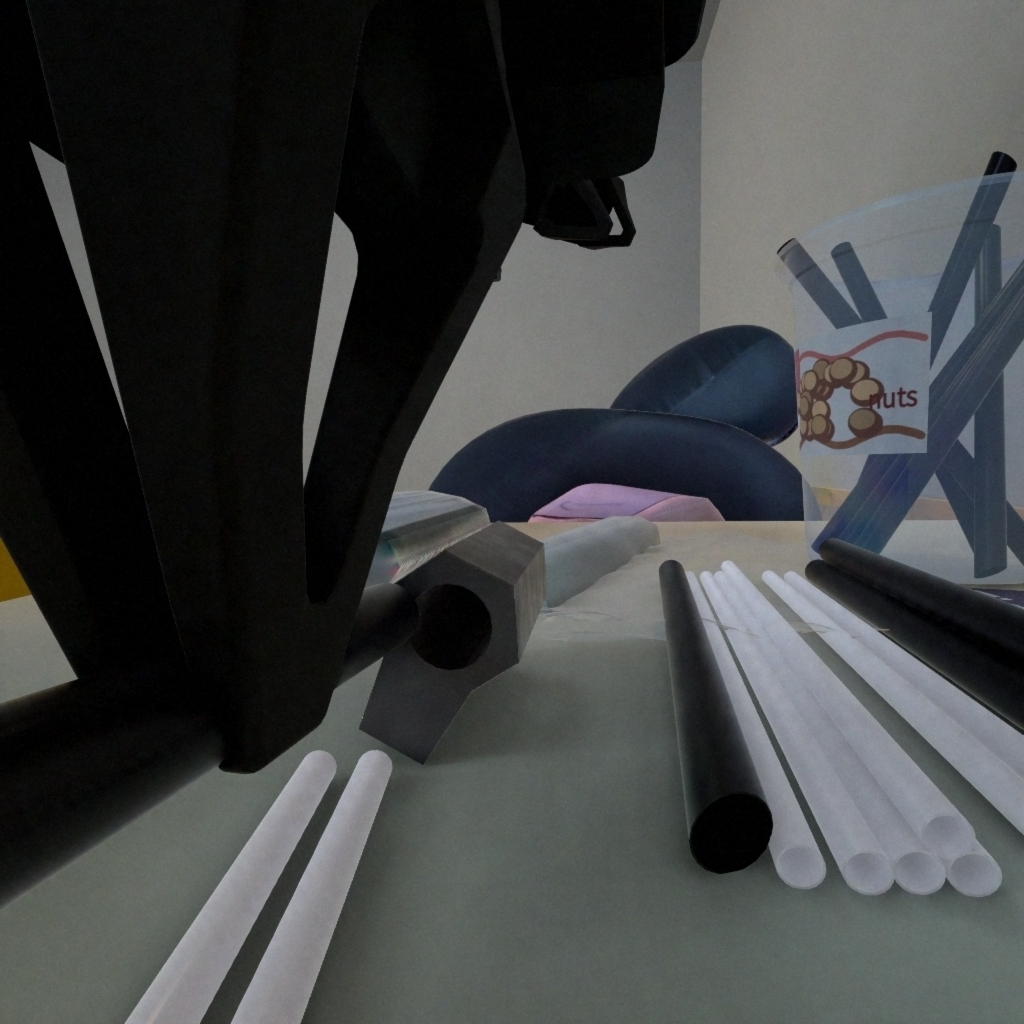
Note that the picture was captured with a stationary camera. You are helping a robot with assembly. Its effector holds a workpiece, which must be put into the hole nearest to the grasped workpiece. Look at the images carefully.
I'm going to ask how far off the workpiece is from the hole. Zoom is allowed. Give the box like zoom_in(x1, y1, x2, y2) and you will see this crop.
zoom_in(250, 430, 550, 730)
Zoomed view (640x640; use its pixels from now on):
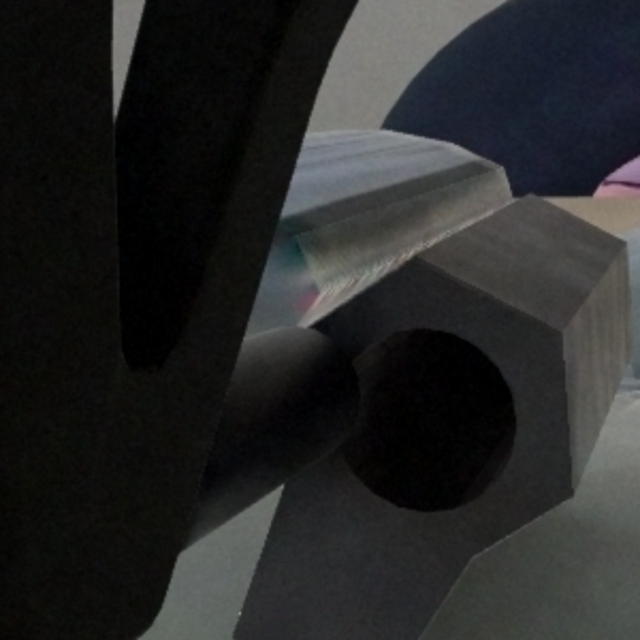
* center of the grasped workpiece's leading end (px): (293, 394)
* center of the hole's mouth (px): (424, 420)
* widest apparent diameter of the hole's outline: 186 px
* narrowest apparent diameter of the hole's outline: 176 px
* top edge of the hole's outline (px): (423, 328)
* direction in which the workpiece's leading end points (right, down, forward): [0.14, 0.01, 0.99]
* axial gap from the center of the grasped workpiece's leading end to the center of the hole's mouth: 0.3 cm
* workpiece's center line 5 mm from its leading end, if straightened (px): (271, 410)
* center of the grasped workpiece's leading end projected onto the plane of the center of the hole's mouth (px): (306, 385)
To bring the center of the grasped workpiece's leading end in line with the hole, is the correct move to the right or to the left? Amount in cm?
1.0 cm right
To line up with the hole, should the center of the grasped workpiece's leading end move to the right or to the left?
right
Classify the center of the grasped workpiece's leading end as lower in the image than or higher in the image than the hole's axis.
higher
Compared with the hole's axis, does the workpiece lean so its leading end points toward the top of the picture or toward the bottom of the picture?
down
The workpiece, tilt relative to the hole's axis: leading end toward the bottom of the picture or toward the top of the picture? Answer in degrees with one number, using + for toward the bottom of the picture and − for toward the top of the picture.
5
